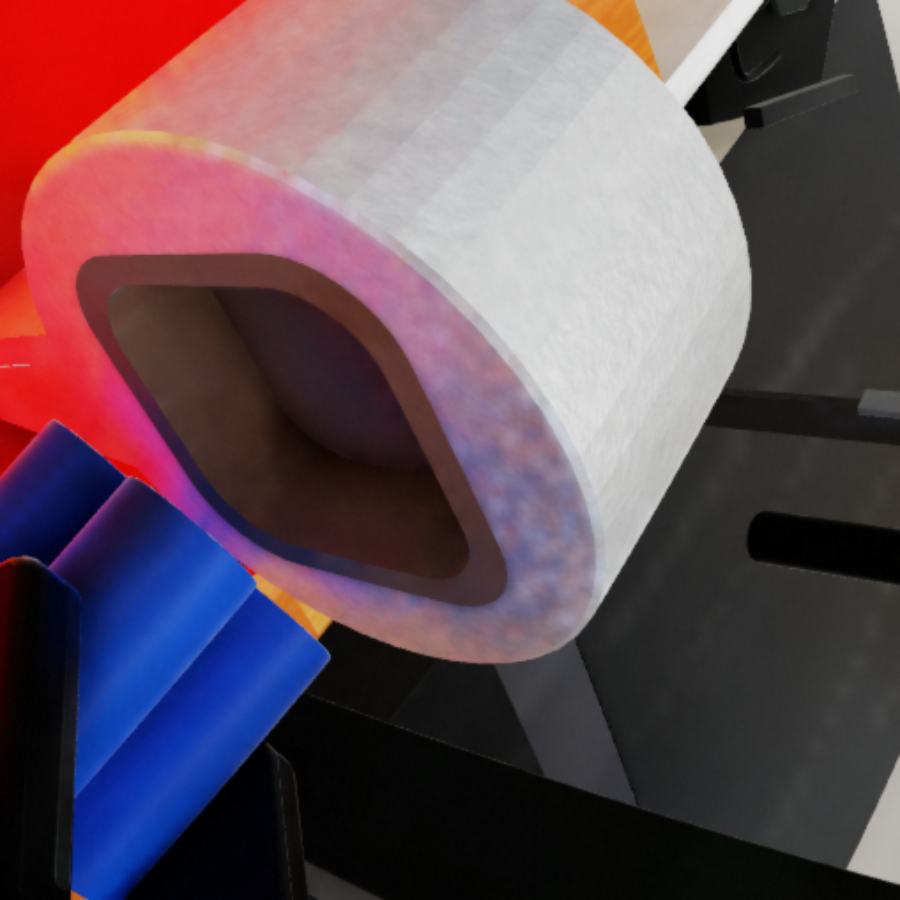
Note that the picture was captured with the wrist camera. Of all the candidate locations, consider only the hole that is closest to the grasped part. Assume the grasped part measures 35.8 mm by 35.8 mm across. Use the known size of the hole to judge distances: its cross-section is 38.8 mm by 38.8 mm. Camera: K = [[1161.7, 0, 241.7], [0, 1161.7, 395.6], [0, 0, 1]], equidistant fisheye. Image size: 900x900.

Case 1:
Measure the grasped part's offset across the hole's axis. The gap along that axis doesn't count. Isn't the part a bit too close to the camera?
No
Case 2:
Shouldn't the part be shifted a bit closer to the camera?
Yes
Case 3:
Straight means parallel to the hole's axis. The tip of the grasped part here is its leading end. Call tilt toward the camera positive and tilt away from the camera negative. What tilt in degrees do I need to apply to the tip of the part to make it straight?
-16°
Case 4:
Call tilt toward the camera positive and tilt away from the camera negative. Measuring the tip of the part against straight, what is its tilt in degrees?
+16°
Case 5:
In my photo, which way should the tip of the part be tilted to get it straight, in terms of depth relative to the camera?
Away from the camera
